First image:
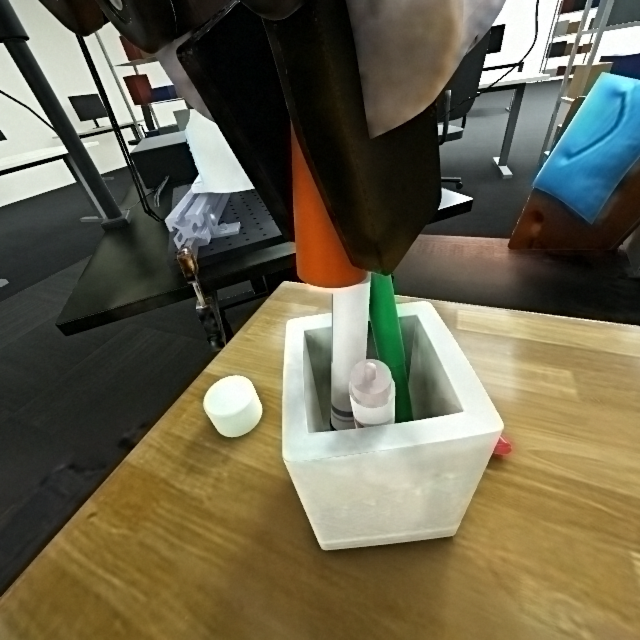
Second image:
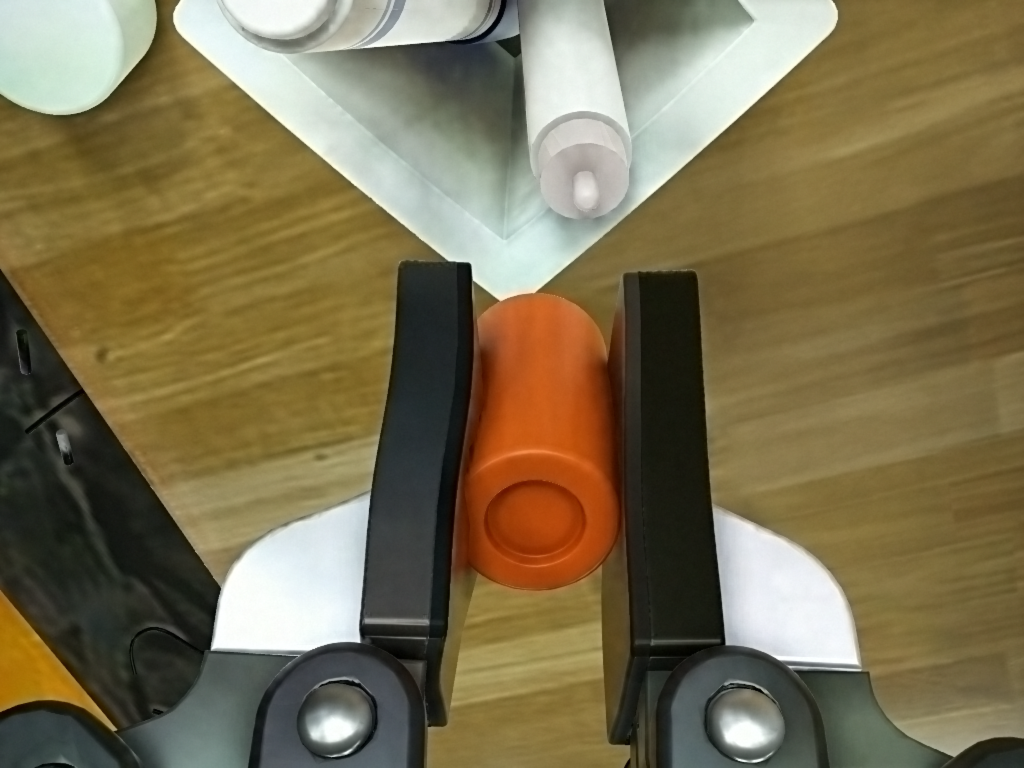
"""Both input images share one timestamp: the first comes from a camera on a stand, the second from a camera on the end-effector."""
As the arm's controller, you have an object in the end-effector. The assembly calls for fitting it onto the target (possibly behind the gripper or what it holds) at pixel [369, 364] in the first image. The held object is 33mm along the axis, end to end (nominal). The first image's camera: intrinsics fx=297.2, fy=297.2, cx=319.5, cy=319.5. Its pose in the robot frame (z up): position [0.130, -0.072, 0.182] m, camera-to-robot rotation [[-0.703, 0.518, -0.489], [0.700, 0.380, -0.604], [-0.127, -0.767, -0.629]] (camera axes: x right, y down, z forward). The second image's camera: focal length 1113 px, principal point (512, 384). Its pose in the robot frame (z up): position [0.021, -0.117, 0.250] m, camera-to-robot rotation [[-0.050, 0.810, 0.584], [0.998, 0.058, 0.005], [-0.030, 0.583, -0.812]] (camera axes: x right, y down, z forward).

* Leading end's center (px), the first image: (332, 272)
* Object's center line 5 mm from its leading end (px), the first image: (332, 251)
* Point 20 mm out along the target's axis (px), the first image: (368, 308)
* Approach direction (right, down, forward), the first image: [0.13, 0.77, 0.63]
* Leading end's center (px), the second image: (534, 358)
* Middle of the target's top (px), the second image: (586, 202)
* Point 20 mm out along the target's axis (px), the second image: (591, 280)
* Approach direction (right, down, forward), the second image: [0.03, -0.58, 0.81]
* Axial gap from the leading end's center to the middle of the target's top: 30.3 mm
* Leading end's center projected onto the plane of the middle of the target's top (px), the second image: (537, 230)
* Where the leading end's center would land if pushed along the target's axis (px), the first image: (343, 363)
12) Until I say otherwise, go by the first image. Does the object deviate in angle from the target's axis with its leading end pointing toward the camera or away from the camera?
Toward
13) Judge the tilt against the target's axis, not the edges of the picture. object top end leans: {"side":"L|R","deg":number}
{"side":"R","deg":6}
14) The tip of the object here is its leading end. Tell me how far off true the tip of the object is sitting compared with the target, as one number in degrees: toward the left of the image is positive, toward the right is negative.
6°
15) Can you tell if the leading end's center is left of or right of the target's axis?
Left
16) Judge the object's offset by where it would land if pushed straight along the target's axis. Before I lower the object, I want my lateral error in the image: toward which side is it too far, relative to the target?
The left.
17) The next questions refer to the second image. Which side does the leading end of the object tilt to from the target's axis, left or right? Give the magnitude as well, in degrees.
1° left
